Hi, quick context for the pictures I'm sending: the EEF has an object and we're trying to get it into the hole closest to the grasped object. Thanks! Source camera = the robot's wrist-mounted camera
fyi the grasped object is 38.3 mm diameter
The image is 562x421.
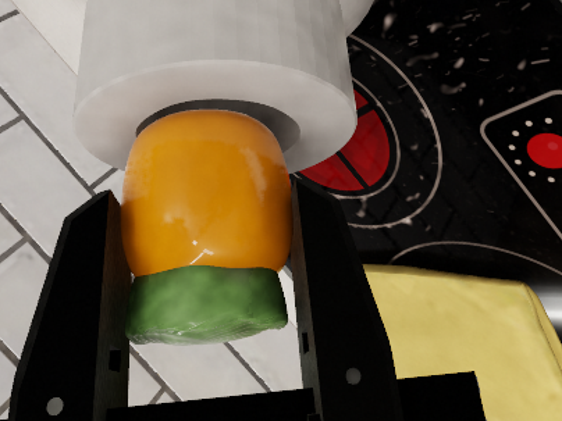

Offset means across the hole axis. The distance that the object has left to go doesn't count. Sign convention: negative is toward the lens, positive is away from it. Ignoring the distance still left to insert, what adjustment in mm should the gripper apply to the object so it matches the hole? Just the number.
4
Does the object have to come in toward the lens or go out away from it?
out
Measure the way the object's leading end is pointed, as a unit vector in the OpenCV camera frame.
[-0.06, -0.91, 0.41]
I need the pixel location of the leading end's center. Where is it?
[208, 132]
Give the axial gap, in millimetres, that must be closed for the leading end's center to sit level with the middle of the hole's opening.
0 mm
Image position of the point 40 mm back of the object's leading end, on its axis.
[209, 303]
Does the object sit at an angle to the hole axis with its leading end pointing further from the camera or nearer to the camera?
nearer
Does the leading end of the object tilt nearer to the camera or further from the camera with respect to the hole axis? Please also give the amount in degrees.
nearer, 2°
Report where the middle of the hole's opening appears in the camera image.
[219, 137]
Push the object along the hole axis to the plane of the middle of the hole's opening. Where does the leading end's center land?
[208, 130]
